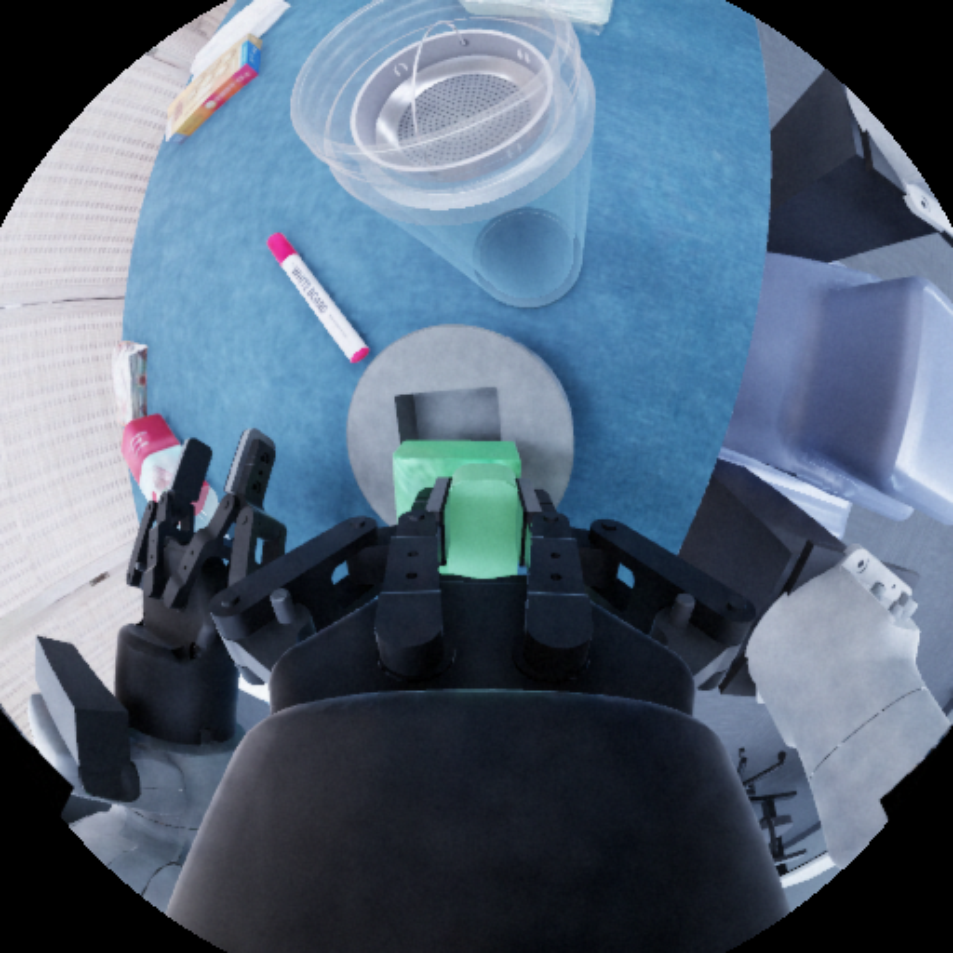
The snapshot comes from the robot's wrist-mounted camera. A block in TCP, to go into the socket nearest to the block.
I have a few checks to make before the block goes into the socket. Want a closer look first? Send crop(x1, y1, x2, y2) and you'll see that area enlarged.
crop(290, 330, 590, 630)
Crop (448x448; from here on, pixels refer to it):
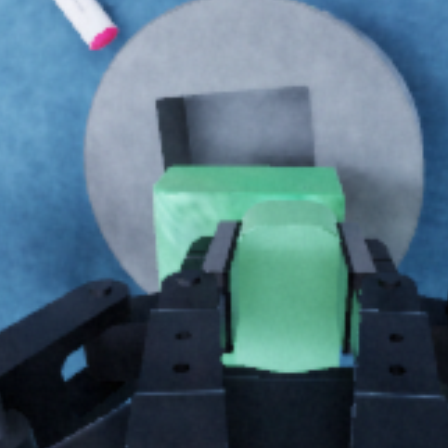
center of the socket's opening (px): [237, 177]
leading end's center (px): [252, 250]
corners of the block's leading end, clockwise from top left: [168, 165], [335, 166], [329, 326], [179, 323]
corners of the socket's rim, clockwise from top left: [154, 98], [309, 85], [322, 258], [177, 257]
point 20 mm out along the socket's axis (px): [219, 190]
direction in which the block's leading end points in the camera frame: [0.02, -0.31, 0.95]
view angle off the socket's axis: 23°
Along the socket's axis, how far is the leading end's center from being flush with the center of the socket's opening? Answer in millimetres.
Hard to tell from this far: roughly 6 to 28 mm. A closer look would help.
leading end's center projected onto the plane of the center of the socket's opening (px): [261, 239]
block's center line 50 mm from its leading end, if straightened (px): [204, 309]
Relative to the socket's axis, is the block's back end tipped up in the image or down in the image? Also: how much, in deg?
0°
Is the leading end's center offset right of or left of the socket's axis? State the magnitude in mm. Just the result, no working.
right, 9.2 mm
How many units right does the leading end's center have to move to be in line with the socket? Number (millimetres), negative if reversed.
-9.2
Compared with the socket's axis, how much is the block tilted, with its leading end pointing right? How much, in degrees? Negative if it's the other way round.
-13
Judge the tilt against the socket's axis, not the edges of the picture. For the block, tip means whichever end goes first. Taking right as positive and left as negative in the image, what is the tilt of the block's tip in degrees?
-13°
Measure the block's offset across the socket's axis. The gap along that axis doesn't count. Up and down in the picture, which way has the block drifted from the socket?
Down
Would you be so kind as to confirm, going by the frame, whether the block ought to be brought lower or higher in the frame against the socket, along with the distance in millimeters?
Higher, 24.4 mm
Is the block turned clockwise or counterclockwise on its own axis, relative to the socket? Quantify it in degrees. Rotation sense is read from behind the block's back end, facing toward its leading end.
clockwise, 6°
